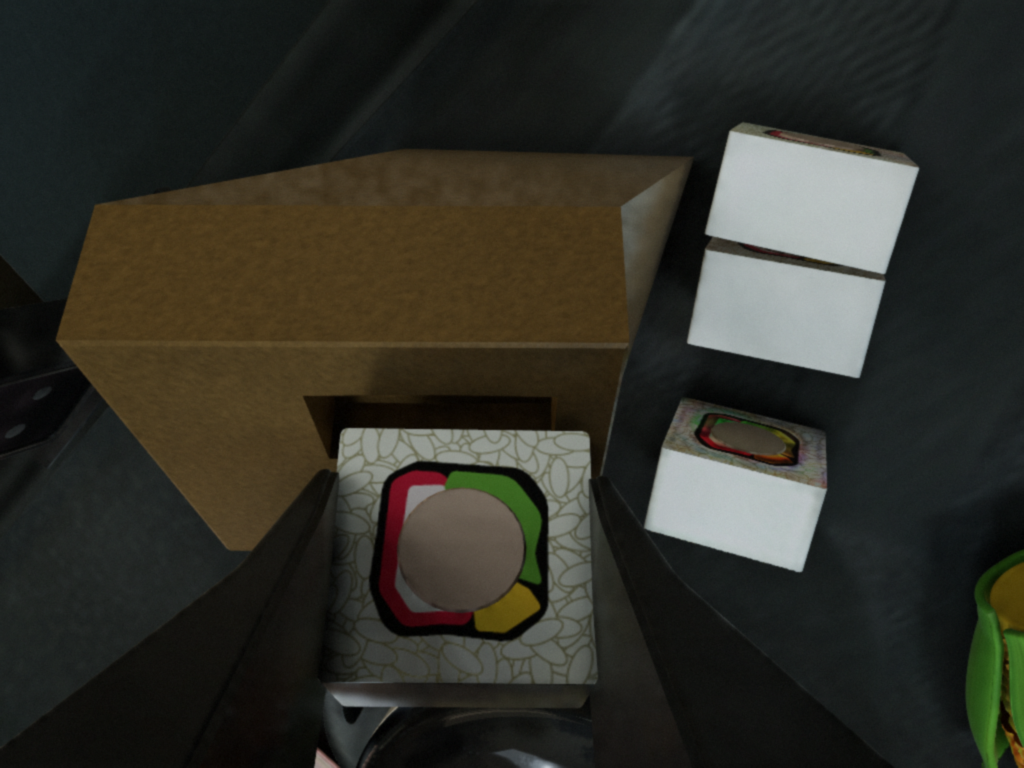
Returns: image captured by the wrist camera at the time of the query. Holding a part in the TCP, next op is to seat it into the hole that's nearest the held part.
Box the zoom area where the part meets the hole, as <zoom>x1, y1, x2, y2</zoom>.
<zoom>300, 198, 870, 768</zoom>
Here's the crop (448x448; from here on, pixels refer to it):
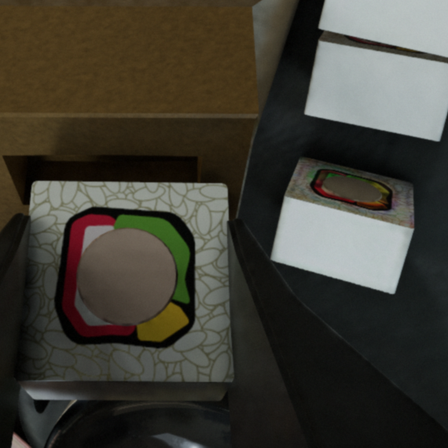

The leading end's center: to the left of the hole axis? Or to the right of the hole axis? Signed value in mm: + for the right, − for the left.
5.2

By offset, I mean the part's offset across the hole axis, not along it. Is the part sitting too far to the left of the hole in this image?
No

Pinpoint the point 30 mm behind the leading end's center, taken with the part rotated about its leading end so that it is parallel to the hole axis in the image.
(126, 354)

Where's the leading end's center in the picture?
(131, 203)

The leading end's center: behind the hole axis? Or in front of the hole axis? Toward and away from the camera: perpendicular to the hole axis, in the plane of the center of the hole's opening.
In front

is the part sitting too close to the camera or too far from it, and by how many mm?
too close to the camera, 1.8 mm

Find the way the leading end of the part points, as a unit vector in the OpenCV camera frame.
[0.00, -0.89, 0.46]

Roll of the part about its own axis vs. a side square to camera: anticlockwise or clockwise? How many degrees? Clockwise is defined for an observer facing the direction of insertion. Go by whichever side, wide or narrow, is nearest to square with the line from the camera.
Anticlockwise, 1.8°

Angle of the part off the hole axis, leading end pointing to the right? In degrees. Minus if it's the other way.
-0.3

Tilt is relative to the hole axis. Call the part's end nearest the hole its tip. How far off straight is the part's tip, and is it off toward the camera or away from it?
1.8°, toward the camera

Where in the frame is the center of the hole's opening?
(106, 182)

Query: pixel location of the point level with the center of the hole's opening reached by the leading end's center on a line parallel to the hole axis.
(132, 179)

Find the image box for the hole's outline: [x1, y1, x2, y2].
[1, 154, 202, 206]

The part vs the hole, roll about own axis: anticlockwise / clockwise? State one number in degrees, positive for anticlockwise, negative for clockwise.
-1.5

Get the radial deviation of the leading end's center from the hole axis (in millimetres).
5.5 mm
